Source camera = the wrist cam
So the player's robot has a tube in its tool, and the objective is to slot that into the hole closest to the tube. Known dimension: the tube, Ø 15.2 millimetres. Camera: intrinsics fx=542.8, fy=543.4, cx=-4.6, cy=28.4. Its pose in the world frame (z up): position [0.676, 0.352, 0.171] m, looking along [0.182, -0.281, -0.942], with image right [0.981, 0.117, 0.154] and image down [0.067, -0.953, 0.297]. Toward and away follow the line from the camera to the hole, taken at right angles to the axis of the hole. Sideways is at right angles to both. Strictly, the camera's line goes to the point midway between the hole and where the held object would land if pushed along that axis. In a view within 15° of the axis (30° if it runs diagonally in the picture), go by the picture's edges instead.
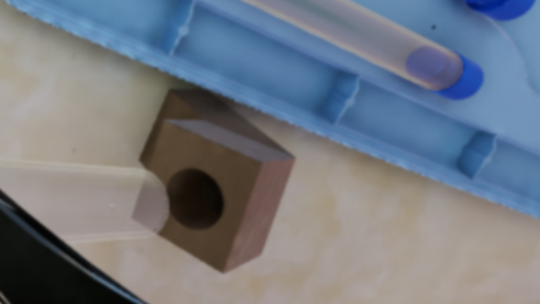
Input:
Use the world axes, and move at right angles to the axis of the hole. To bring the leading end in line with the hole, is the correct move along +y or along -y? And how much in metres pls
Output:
0.0012 m -y
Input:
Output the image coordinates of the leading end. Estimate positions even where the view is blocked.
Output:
(139,202)
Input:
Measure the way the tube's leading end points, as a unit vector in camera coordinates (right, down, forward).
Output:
[0.71, 0.22, 0.67]
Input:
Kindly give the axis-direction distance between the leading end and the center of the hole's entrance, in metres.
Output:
0.0280
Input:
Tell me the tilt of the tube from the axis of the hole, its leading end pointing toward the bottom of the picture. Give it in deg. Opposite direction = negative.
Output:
+6
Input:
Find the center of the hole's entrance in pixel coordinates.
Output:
(193,198)
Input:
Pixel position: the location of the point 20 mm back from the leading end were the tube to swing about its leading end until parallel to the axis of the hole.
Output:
(91,212)
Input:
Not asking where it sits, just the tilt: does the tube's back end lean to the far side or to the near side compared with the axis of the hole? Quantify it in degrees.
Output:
1° to the far side
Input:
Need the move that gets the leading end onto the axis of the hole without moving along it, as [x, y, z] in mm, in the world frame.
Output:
[0.5, -1.2, 1.3]
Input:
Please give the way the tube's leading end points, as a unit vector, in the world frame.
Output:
[0.83, -0.31, -0.46]
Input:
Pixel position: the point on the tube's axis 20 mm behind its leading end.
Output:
(87,202)
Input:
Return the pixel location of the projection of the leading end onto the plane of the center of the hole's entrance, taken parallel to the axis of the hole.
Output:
(190,192)
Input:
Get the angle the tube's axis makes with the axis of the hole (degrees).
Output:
6
